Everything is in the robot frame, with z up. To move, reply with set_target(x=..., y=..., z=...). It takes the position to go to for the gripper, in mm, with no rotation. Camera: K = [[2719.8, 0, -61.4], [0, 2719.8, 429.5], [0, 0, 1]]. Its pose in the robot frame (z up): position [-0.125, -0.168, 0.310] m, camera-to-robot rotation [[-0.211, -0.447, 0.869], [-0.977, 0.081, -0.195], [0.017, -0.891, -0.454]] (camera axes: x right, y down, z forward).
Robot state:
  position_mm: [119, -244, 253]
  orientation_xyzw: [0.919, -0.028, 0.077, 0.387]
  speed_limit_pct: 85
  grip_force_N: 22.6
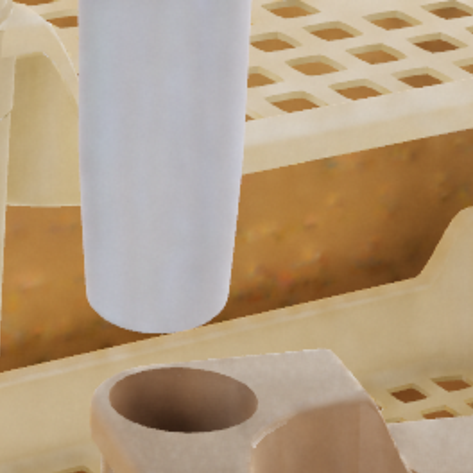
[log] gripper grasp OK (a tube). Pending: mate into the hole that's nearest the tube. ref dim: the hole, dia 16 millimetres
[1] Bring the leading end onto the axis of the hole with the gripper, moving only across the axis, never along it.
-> set_target(x=120, y=-248, z=253)
